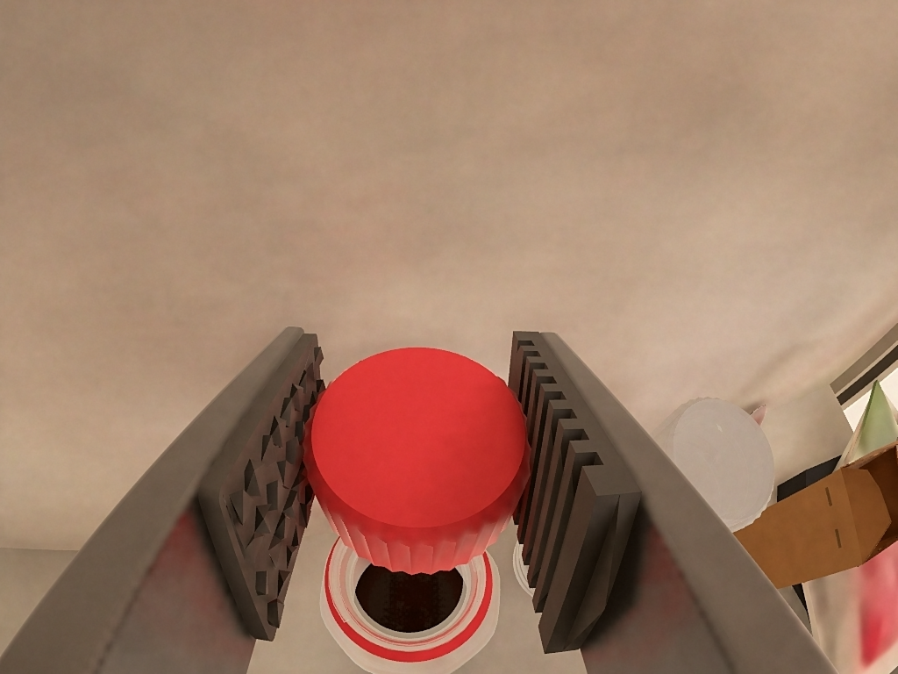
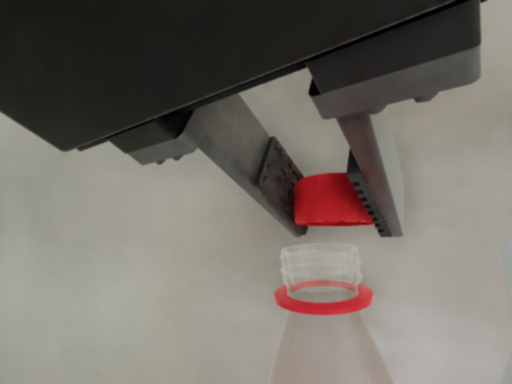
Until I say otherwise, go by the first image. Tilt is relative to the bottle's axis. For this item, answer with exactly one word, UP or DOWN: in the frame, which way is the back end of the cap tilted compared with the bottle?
UP

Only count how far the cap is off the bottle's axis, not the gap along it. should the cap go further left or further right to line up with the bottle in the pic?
further left

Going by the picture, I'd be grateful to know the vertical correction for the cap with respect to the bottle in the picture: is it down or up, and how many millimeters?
Down, 13.9 mm

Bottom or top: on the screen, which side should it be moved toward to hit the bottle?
bottom
